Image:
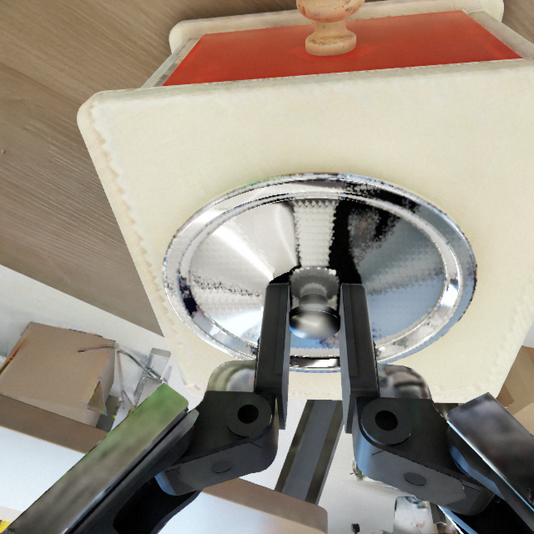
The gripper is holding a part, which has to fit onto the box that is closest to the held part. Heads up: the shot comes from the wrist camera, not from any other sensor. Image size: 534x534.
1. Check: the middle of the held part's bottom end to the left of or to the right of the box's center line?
left
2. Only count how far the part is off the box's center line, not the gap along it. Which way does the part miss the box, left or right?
left
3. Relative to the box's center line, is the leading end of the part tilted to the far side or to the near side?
near side
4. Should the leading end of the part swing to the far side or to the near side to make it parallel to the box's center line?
far side
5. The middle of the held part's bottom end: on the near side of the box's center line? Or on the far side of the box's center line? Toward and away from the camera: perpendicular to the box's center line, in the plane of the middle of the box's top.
near side
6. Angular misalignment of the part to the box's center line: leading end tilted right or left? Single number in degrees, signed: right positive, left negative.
-0.1
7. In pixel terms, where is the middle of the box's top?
(334, 292)
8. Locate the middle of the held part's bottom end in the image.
(313, 292)
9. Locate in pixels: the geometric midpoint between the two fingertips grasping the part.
(313, 309)
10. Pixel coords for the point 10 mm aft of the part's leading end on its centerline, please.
(313, 317)
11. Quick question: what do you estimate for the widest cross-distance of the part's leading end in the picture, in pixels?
266
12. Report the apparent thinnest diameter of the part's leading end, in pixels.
169
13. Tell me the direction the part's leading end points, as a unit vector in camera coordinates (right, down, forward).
[0.07, -0.75, 0.66]
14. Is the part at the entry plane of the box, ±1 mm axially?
no
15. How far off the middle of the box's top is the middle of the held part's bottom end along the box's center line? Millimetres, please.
12.9 mm
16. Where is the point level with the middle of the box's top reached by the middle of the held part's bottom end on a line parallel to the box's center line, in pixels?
(313, 266)
